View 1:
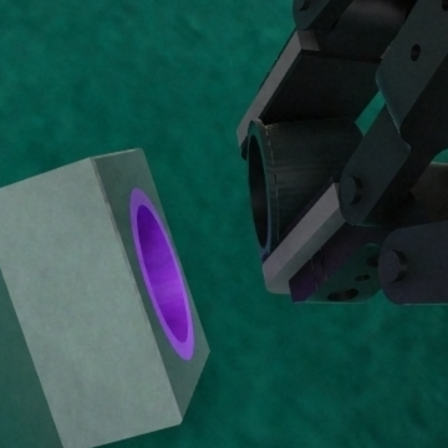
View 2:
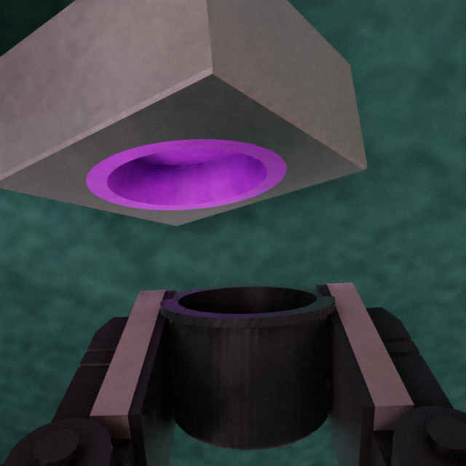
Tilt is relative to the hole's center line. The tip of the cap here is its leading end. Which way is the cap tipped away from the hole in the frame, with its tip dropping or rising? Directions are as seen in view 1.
rising
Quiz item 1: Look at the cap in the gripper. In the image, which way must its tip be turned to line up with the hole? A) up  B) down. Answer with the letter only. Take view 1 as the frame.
B
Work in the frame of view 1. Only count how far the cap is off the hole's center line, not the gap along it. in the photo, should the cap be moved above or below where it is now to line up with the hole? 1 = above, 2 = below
2
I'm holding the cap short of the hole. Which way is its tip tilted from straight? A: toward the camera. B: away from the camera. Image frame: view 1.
A
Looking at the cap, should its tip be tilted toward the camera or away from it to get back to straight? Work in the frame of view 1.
away
